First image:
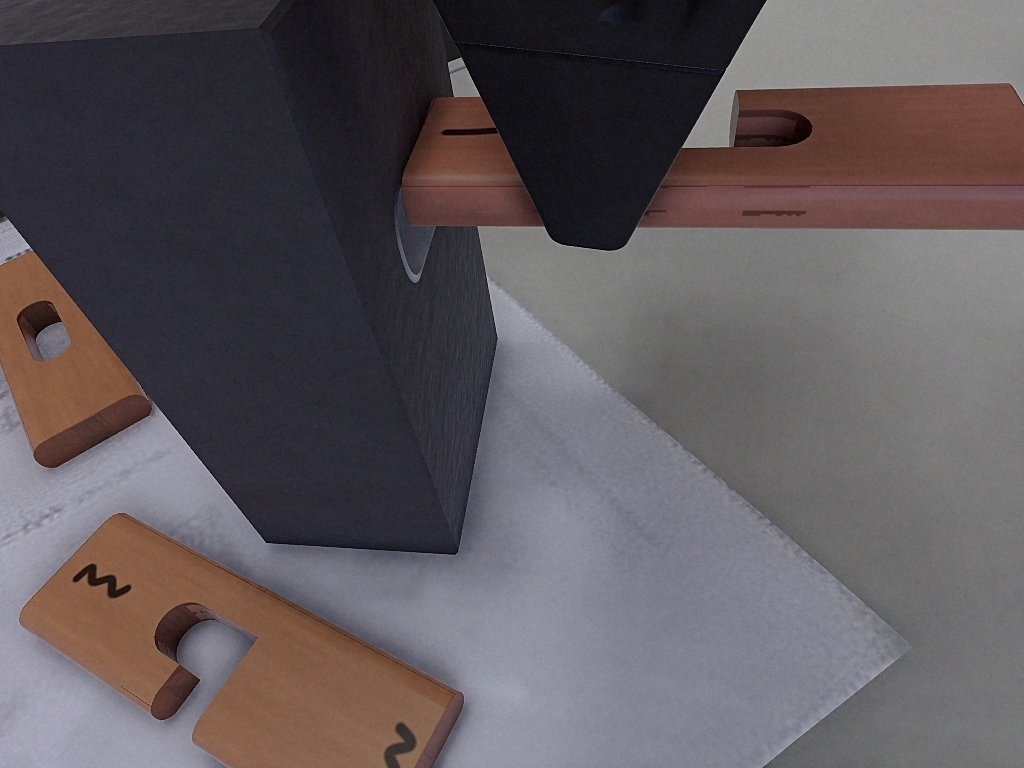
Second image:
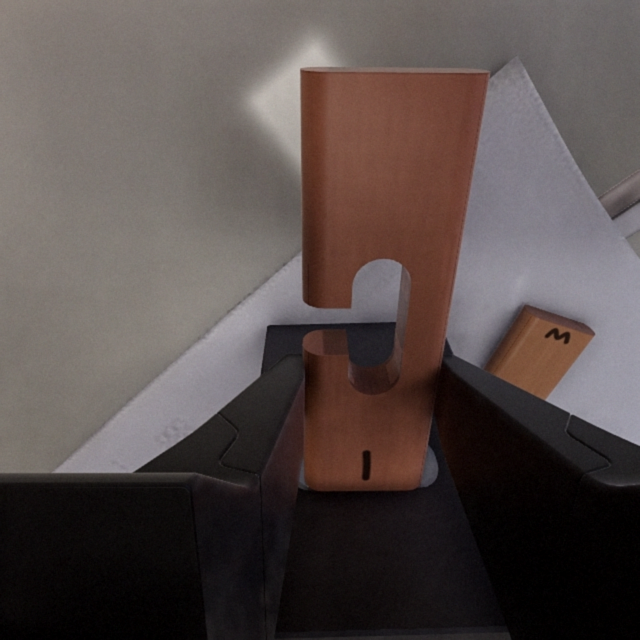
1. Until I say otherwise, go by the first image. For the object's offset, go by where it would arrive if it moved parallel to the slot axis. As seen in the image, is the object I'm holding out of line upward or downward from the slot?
upward
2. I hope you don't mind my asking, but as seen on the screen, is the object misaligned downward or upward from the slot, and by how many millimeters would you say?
Upward, 4.5 mm
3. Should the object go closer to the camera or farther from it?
Farther
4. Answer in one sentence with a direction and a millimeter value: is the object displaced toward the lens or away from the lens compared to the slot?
It is displaced 2.4 mm toward the lens.
